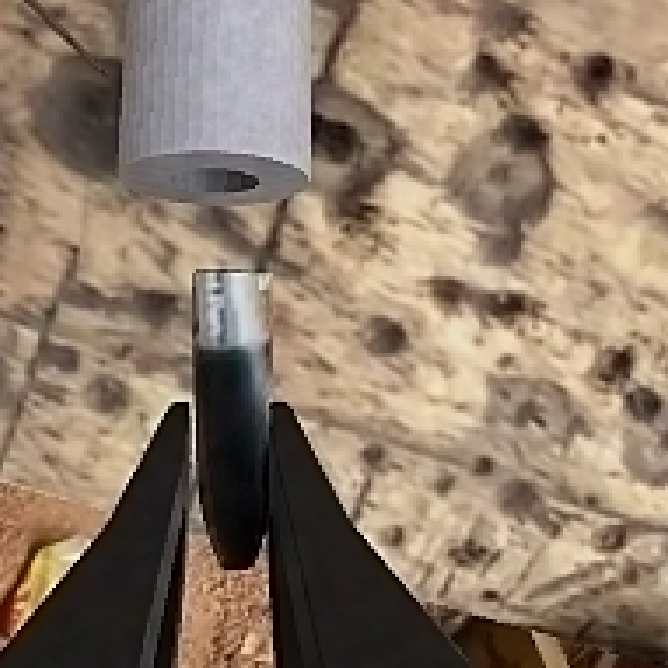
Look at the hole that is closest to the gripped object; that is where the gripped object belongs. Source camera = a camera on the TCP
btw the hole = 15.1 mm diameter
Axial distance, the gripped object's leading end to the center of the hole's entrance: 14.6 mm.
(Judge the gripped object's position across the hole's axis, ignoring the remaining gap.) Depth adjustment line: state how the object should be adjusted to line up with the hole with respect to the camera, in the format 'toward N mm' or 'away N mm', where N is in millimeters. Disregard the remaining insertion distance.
toward 3.3 mm
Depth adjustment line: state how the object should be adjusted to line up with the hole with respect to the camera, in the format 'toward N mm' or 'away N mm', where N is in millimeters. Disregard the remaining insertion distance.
toward 3.3 mm
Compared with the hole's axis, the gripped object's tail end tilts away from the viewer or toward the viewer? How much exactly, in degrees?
Away, 12°
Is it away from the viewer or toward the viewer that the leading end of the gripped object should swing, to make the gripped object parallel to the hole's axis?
Away
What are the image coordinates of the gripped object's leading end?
(233, 270)
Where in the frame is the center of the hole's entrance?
(215, 181)
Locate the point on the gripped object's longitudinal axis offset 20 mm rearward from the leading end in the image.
(232, 390)
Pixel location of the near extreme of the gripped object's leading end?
(234, 271)
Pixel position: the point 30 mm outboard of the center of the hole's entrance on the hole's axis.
(210, 362)
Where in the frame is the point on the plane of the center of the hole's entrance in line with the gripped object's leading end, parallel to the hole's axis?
(235, 187)
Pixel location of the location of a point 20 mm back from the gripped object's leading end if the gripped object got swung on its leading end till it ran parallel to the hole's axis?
(230, 392)
